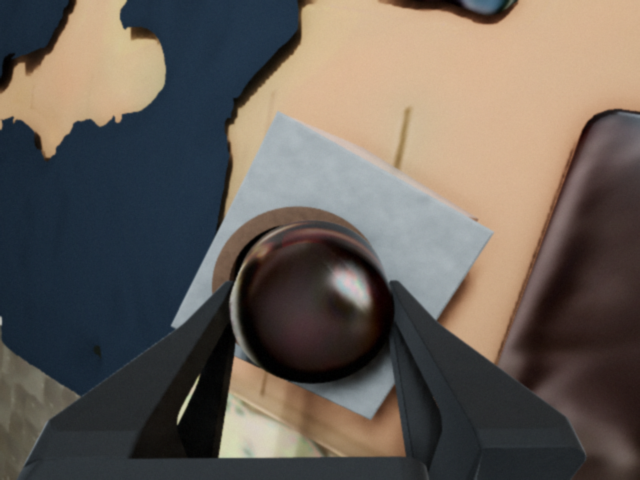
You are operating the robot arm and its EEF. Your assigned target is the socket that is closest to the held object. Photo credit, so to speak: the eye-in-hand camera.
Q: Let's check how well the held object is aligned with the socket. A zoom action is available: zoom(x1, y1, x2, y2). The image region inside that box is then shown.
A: zoom(160, 140, 430, 410)
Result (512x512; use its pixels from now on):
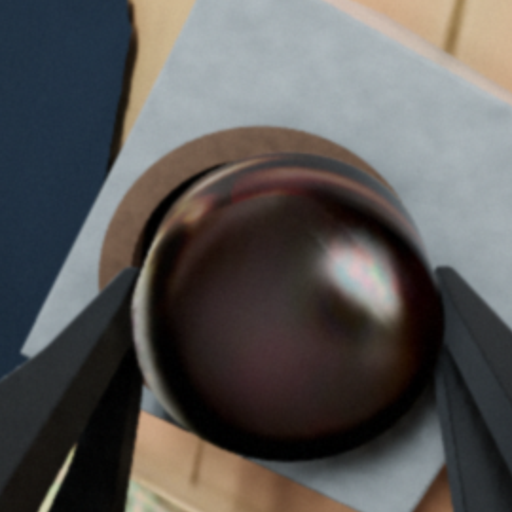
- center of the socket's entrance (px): (262, 287)
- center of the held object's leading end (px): (288, 282)
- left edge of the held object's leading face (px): (148, 274)
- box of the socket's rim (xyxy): [131, 158, 393, 405]
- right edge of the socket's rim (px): (393, 294)
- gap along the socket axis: 11.3 mm
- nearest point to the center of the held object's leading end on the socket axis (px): (260, 308)
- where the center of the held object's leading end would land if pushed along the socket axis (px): (289, 262)

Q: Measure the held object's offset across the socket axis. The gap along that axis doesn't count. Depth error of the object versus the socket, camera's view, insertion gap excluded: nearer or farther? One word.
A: nearer

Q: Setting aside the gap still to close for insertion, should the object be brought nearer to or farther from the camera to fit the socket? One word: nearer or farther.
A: farther

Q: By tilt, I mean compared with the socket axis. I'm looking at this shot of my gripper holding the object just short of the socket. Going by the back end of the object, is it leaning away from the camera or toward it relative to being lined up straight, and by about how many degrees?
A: Away from the camera, 7°
